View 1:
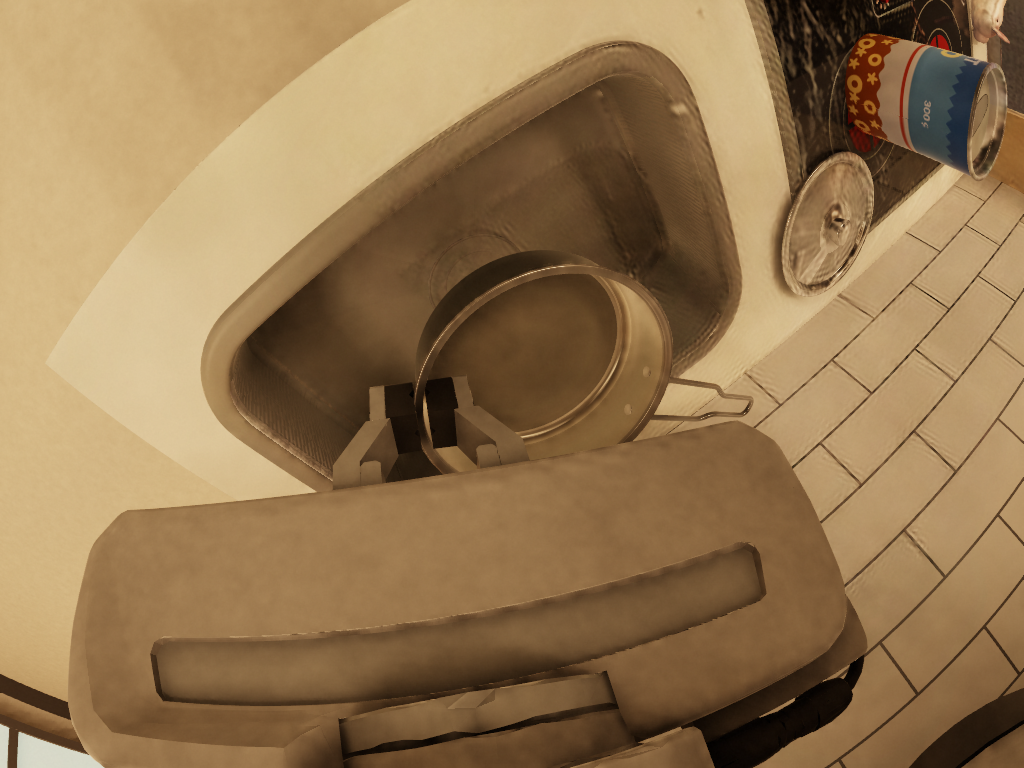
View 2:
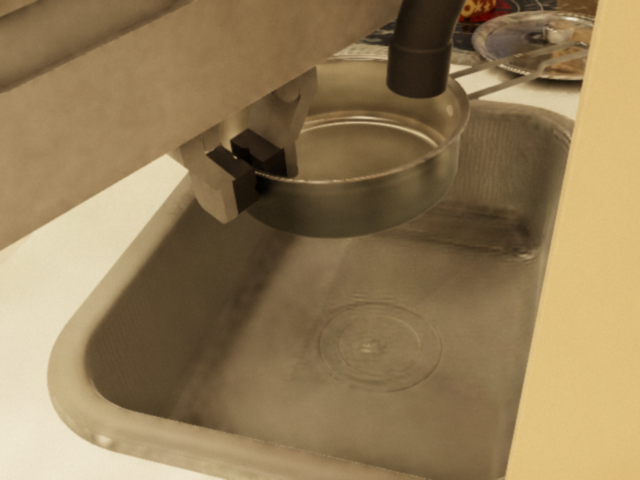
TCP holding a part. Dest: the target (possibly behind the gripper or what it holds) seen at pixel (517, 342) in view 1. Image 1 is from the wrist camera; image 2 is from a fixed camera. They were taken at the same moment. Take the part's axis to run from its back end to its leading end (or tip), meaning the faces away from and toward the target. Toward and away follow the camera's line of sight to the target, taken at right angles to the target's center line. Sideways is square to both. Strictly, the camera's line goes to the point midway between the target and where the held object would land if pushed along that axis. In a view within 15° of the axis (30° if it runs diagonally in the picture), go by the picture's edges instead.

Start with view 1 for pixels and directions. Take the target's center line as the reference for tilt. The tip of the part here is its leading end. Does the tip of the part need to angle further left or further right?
Further left
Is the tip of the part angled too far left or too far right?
Too far right
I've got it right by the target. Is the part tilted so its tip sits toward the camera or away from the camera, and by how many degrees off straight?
Tip away from the camera, 3°
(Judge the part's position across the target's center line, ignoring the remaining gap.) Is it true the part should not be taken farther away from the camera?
No
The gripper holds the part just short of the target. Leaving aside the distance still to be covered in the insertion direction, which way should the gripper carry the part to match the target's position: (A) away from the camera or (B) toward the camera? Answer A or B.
A
